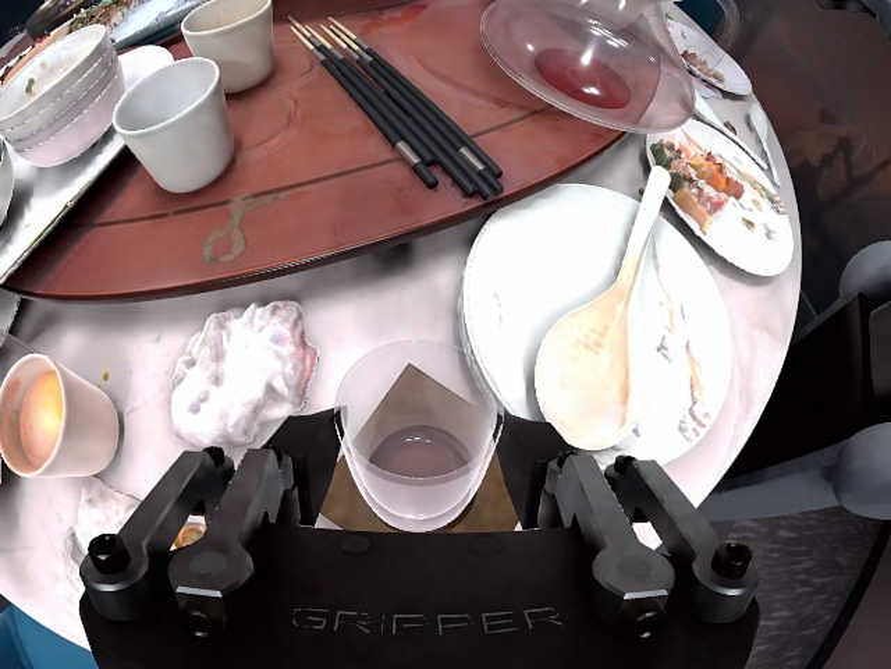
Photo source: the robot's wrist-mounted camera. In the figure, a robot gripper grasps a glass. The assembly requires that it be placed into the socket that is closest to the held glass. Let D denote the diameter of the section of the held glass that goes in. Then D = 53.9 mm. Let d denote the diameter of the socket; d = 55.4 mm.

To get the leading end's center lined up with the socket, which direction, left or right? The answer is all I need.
Right

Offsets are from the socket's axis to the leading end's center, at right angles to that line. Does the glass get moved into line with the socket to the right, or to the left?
right

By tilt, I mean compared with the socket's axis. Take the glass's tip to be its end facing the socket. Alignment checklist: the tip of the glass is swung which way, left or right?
right

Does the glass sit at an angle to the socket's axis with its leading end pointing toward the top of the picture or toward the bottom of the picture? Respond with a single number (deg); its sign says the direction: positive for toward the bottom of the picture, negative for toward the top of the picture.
+21

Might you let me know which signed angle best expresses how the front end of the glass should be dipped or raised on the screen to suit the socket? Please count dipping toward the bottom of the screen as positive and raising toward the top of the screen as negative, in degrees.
-21°

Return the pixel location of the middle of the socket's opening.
(421, 481)

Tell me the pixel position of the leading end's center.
(417, 481)

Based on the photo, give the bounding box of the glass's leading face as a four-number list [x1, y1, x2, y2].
[364, 434, 470, 532]

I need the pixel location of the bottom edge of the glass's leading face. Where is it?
(417, 532)

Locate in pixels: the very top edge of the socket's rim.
(422, 425)

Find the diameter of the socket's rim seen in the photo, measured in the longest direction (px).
114 px

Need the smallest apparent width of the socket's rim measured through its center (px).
111 px

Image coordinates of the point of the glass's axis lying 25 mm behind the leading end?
(417, 459)

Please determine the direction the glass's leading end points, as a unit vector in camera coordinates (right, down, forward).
[-0.07, 0.66, 0.75]

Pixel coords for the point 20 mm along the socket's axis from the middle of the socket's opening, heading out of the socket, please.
(425, 481)

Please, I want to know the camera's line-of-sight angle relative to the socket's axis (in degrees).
4°

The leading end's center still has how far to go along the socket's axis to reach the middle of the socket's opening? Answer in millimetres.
Hard to tell from nearly end-on: roughly 0 to 18 mm. A look from the side would settle it.

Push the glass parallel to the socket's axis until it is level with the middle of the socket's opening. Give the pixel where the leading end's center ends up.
(416, 481)

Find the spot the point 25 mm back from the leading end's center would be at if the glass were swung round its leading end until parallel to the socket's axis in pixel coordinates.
(421, 481)
